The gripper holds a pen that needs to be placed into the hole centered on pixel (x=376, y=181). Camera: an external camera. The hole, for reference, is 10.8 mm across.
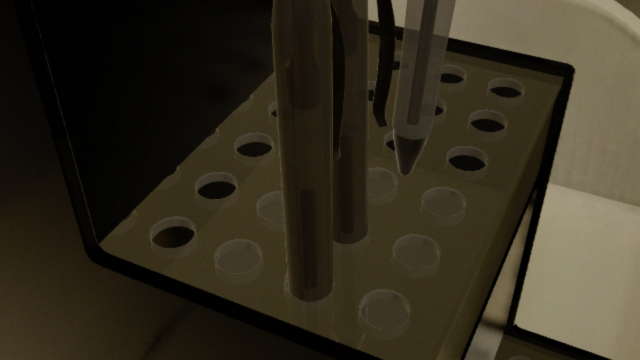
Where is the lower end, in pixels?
(404, 173)
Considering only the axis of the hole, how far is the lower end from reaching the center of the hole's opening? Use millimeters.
0.9 mm
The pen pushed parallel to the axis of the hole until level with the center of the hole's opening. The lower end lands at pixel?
(404, 175)
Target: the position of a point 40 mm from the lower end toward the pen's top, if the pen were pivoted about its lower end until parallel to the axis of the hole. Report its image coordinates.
(413, 42)
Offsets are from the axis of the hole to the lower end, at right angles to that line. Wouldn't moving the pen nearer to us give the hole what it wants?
Yes
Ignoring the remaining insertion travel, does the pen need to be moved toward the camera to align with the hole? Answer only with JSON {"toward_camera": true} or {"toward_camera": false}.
{"toward_camera": true}
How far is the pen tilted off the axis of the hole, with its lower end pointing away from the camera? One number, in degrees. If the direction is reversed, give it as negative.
0
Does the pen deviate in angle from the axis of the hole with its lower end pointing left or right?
left
